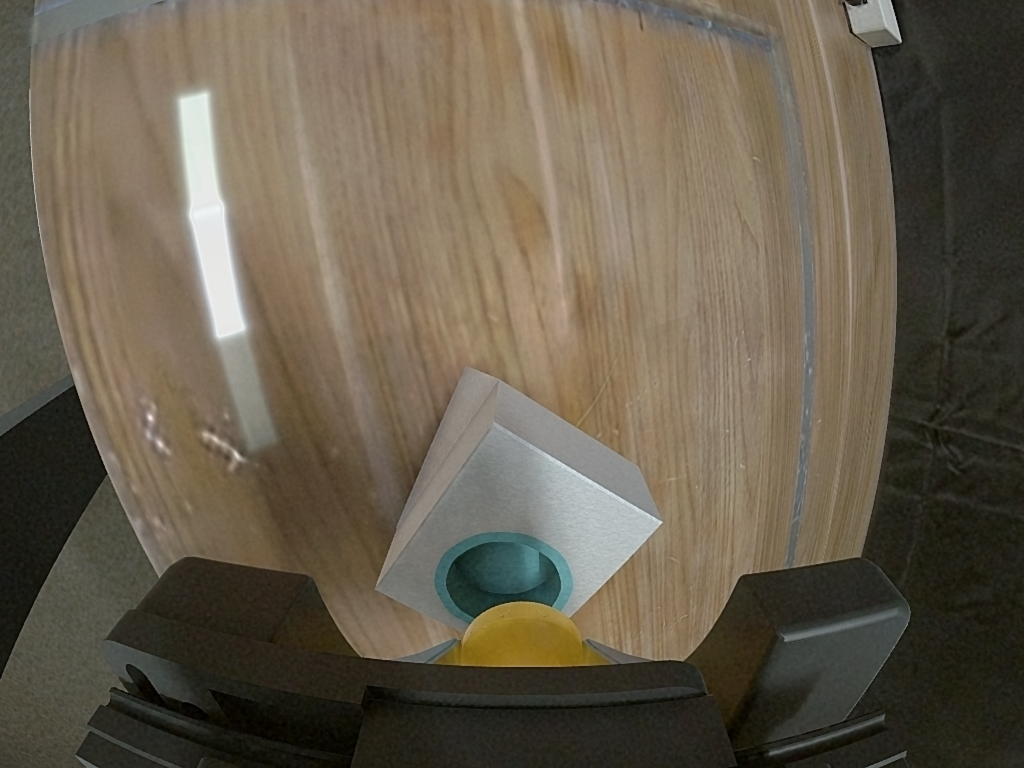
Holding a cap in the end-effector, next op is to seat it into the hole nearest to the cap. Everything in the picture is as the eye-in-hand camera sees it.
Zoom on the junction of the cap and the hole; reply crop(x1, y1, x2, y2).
crop(380, 480, 620, 720)
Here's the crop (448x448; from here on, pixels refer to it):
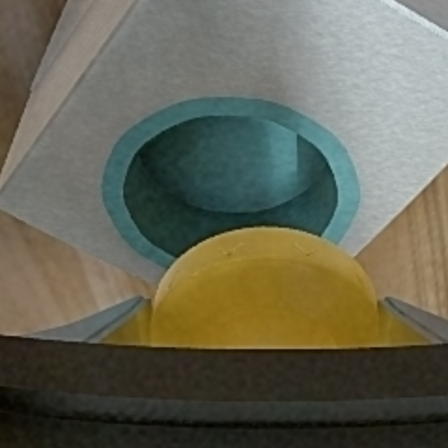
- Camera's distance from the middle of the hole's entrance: 18.5 cm
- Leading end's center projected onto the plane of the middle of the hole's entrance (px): [265, 225]
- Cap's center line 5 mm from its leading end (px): [265, 334]
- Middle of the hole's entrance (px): [230, 198]
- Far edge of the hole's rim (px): [229, 270]

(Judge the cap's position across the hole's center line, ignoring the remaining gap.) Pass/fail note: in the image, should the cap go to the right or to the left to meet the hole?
To the left

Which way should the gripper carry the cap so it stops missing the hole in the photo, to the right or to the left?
It should carry it to the left.

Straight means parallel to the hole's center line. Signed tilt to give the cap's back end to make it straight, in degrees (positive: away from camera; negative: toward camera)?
+13°

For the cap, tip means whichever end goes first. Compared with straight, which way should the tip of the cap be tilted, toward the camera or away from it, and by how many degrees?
Toward the camera, 13°

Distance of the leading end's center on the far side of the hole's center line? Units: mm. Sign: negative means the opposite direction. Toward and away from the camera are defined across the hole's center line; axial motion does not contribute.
7.3

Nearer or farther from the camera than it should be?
farther
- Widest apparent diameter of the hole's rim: 215 px
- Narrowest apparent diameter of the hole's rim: 154 px
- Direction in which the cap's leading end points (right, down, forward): [0.02, -0.10, 0.99]
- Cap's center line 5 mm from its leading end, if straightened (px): [265, 339]

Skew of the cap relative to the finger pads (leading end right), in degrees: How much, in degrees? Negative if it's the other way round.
0
